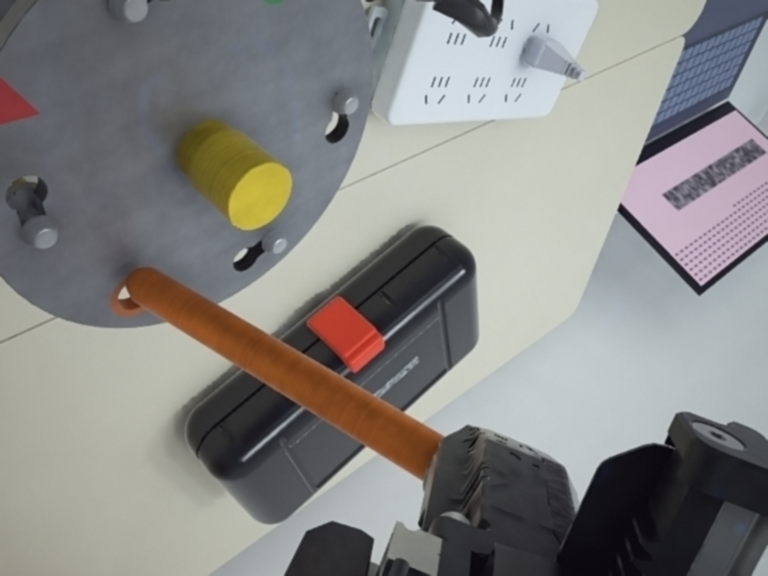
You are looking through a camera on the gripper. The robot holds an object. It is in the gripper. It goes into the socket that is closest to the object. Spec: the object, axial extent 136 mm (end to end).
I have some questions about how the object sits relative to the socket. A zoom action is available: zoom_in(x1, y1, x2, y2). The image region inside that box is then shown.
zoom_in(60, 190, 280, 410)
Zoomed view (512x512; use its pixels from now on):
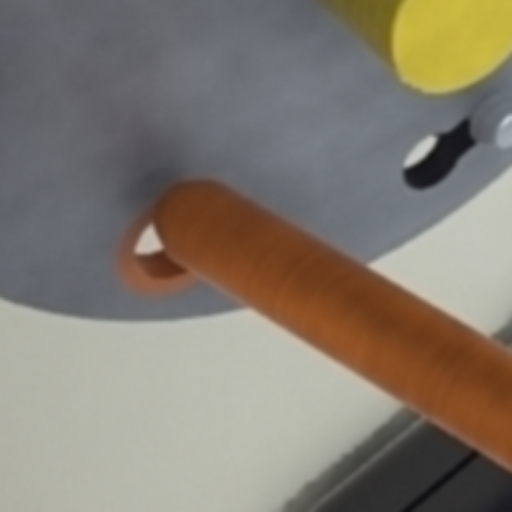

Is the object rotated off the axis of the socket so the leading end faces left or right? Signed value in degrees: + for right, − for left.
-12.7

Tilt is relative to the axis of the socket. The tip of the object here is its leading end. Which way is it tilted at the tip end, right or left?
left

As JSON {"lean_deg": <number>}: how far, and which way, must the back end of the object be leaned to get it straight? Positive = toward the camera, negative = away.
{"lean_deg": -1.6}

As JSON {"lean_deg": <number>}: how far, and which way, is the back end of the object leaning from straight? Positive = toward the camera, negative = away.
{"lean_deg": 1.6}

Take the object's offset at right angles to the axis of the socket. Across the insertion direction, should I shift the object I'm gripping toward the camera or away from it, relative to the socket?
I should shift it away from the camera.
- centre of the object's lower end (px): (178, 209)
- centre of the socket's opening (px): (178, 241)
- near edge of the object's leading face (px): (161, 189)
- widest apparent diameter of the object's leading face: 75 px
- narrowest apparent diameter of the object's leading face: 52 px
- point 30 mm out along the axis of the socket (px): (295, 374)
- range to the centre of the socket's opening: 25.1 cm
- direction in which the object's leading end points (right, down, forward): [-0.80, -0.40, 0.44]
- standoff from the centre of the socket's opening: 4.5 mm
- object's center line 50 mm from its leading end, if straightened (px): (392, 448)
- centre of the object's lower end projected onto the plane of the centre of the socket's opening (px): (162, 190)
